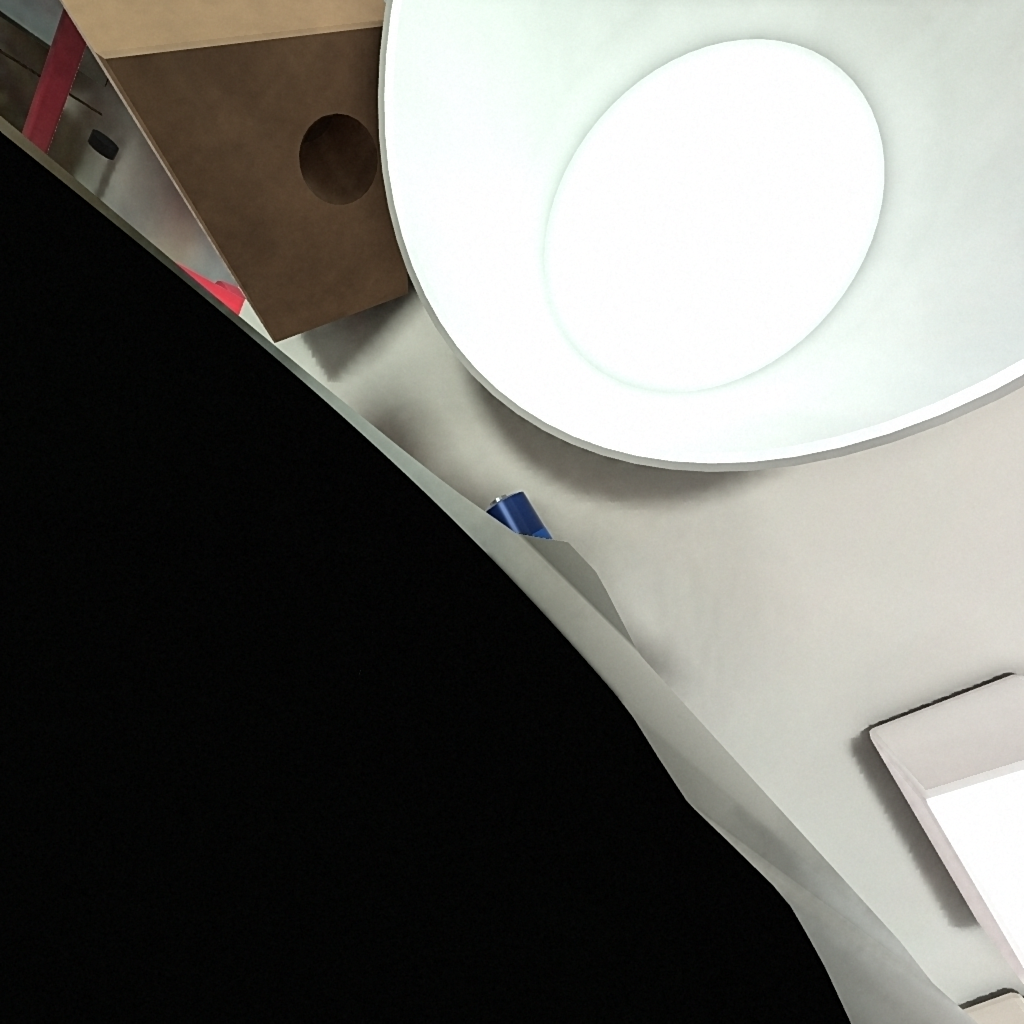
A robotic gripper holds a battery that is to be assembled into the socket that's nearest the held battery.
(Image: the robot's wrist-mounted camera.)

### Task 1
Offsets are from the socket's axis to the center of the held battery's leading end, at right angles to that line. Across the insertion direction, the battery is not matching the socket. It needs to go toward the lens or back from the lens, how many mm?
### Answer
Toward the lens, 18.2 mm.
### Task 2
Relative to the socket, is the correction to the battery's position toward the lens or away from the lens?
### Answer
Toward the lens
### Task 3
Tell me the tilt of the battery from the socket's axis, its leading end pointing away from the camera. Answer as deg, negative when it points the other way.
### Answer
5
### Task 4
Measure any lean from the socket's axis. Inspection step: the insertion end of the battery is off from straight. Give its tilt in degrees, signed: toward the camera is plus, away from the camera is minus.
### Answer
-5°
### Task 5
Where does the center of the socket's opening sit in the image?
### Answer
x=340, y=163
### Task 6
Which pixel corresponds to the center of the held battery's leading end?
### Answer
x=497, y=499
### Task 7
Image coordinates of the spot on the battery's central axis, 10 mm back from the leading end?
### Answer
x=517, y=530
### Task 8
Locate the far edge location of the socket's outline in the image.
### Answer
x=359, y=198
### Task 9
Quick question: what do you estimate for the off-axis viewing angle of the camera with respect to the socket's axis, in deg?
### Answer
42
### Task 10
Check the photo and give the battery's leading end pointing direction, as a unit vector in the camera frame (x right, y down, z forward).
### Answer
[-0.52, -0.84, 0.12]
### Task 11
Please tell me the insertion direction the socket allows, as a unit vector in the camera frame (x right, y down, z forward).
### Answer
[-0.55, -0.84, 0.02]
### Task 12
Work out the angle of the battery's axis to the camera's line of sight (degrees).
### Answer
80
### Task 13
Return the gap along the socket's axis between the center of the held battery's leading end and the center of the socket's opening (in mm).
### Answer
82.3
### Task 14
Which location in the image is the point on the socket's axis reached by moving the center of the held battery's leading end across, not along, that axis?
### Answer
x=538, y=465
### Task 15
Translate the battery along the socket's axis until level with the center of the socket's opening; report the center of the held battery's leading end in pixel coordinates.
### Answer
x=337, y=253
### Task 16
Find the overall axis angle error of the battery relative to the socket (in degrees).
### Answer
5
